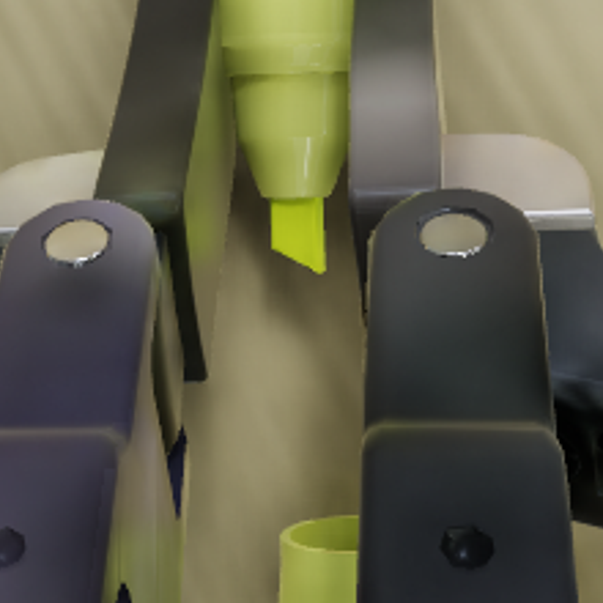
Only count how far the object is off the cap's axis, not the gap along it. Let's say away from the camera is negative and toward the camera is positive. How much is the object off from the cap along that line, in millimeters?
+2 mm
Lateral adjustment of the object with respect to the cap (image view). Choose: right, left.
Right
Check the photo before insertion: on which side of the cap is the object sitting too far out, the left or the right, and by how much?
The left, 3 mm
